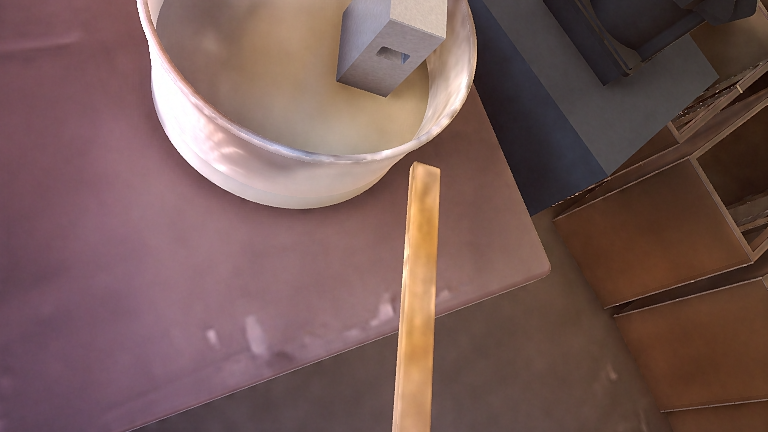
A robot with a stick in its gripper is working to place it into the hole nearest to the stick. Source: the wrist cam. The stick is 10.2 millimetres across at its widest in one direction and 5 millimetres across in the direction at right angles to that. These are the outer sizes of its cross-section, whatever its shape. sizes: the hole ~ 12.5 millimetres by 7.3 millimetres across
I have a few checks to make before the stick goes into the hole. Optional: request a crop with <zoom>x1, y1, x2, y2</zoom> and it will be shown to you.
<zoom>250, 0, 610, 360</zoom>
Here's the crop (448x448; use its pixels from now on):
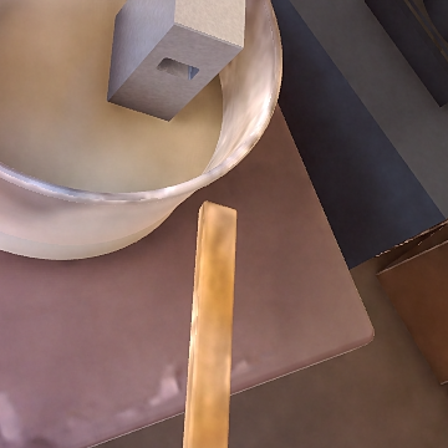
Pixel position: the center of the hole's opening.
(177, 69)
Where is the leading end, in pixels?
(218, 209)
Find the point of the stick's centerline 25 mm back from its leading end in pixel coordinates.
(214, 281)
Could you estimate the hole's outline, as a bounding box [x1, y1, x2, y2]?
[154, 56, 201, 80]
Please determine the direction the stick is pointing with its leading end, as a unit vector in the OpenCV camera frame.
[0.07, -0.81, 0.59]
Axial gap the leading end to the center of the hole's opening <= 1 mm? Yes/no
No
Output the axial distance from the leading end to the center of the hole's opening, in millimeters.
51
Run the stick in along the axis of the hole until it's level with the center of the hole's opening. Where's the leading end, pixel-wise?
(225, 59)
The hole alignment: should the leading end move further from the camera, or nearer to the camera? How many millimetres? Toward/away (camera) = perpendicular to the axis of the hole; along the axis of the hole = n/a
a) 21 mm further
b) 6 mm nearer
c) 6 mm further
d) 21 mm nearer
c
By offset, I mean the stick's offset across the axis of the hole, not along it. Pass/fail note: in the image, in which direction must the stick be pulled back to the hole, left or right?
Left
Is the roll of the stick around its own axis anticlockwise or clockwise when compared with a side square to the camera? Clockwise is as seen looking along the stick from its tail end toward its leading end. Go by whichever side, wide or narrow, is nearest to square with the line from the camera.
Clockwise
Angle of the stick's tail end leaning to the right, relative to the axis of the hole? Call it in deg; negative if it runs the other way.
-1
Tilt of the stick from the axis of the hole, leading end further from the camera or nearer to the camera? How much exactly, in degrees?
13° further
